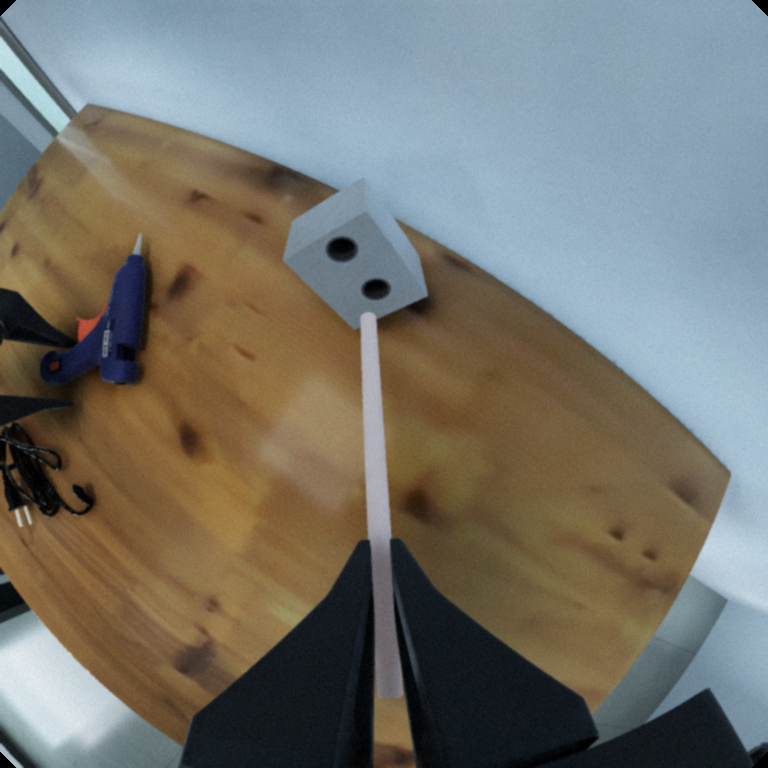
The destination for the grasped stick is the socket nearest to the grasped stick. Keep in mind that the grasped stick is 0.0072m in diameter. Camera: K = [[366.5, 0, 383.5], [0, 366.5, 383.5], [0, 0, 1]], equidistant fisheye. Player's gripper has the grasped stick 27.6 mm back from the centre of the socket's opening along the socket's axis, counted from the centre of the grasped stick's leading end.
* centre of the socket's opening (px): (376, 289)
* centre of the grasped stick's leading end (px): (368, 317)
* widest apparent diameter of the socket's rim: 25 px
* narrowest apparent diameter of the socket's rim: 18 px
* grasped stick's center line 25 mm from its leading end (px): (370, 357)
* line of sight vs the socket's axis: 41 degrees
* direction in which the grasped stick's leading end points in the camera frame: [-0.06, -0.79, 0.61]
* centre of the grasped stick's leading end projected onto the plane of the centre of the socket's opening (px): (366, 279)

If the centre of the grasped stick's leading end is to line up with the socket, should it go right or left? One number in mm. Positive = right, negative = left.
4.8

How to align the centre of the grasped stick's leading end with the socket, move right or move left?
right

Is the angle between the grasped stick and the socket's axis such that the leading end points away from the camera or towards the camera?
away

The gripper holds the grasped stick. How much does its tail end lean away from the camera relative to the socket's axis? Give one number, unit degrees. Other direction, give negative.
-4

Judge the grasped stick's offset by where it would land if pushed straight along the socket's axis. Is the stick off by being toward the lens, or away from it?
Toward the lens, 7.4 mm.
